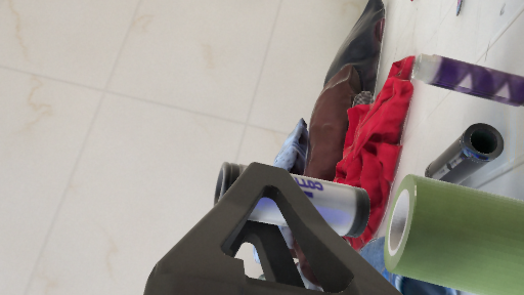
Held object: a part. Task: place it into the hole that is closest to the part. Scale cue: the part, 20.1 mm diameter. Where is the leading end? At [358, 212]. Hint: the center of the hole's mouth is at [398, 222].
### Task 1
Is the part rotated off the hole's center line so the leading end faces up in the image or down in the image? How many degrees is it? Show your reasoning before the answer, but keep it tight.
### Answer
Leading end at [358, 212]
50 mm back along its center line: [236, 190]
If it were straight, that would be at [237, 183]
The difference has a component of 7.0 px down in the image
At about 2.57 px/mm, that's 7.0 / 2.57 = 2.7 mm
Its rear end leans asin(2.7 / 50) = 3° that way, so its leading end points up in the image
So: Up, 3°

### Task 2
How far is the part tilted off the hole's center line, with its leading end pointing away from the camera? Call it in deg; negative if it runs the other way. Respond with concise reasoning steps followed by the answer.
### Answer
If it were straight, the part would be seen about 82° from end-on
It's seen about 65° from end-on
Its rear end leans 82 - 65 = 17° towards the camera, so its leading end points away from the camera
So: 17

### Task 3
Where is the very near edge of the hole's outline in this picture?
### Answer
[405, 223]

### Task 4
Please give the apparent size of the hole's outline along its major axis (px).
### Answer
58 px

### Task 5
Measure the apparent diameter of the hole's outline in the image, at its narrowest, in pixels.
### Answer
14 px

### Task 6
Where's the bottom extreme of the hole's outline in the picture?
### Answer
[392, 250]

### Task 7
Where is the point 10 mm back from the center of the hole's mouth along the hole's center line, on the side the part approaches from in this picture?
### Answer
[373, 215]

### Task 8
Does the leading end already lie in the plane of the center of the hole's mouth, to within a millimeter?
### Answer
No

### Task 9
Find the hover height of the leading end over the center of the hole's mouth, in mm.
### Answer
15.8 mm

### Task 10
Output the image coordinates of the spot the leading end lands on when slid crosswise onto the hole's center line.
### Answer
[358, 212]

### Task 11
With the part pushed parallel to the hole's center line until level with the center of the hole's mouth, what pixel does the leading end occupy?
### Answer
[398, 222]
